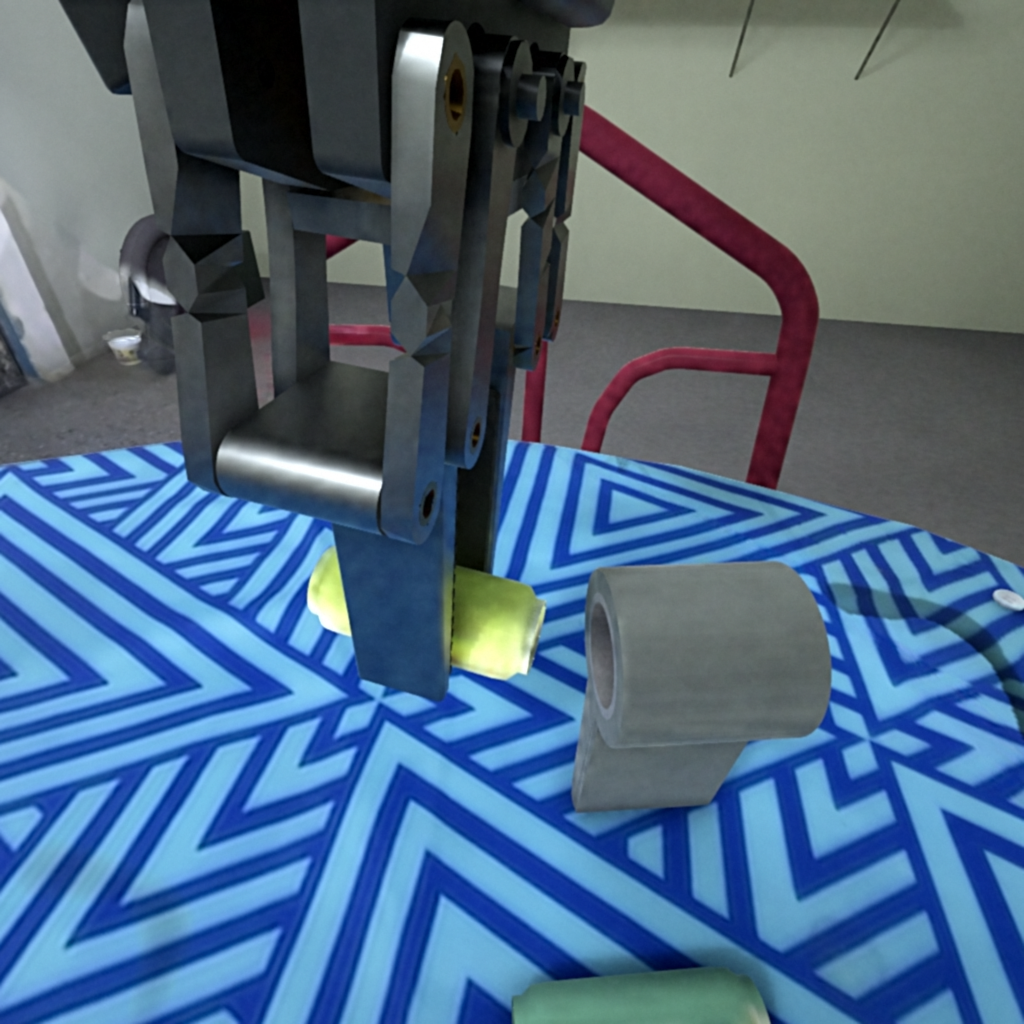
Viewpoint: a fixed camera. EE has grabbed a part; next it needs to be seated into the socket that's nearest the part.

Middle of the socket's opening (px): (601, 654)
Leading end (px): (536, 637)
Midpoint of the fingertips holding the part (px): (429, 625)
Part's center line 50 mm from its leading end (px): (348, 585)
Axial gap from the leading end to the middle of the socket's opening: 15 mm
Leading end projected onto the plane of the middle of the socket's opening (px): (596, 634)

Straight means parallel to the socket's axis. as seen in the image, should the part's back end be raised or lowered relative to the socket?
it should be lowered.

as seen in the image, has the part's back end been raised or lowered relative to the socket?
it's been raised.

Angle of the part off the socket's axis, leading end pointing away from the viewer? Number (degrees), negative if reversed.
-10

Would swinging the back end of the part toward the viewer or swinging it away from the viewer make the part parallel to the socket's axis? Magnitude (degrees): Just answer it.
Toward, 10 degrees
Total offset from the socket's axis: 6 mm
